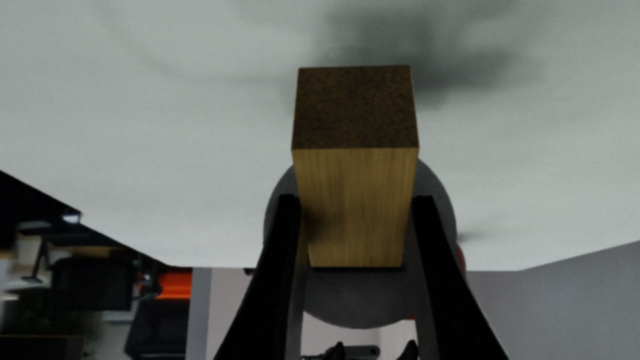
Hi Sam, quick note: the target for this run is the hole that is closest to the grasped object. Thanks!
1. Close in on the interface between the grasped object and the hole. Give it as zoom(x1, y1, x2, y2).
zoom(240, 60, 500, 320)
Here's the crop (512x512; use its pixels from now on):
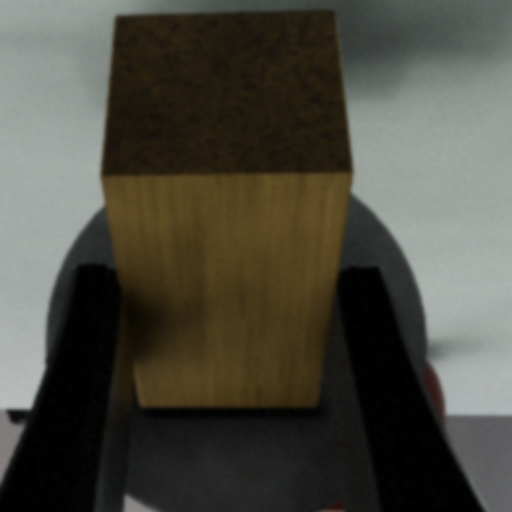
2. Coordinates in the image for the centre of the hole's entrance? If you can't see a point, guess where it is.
(233, 331)
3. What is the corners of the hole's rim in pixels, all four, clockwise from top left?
(144, 250), (320, 247), (328, 417), (143, 418)
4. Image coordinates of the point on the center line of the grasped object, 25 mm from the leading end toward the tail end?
(226, 247)
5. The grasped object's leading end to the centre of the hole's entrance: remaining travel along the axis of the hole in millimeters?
Unclear from nearly end-on: roughly 2 to 21 mm. A side view would help.
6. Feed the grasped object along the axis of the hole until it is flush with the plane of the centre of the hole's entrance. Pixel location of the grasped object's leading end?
(227, 341)
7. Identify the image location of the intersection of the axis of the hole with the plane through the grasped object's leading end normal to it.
(233, 322)
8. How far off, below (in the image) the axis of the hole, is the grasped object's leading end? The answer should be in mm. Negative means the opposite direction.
1.8
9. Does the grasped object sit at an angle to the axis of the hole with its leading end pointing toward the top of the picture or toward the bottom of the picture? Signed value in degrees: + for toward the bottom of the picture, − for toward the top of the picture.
20
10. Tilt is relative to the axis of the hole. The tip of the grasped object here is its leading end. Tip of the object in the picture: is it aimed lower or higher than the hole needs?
lower
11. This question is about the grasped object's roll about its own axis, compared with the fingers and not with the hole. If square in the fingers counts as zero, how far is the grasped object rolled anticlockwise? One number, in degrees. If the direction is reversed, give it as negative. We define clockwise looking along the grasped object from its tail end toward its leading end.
-1
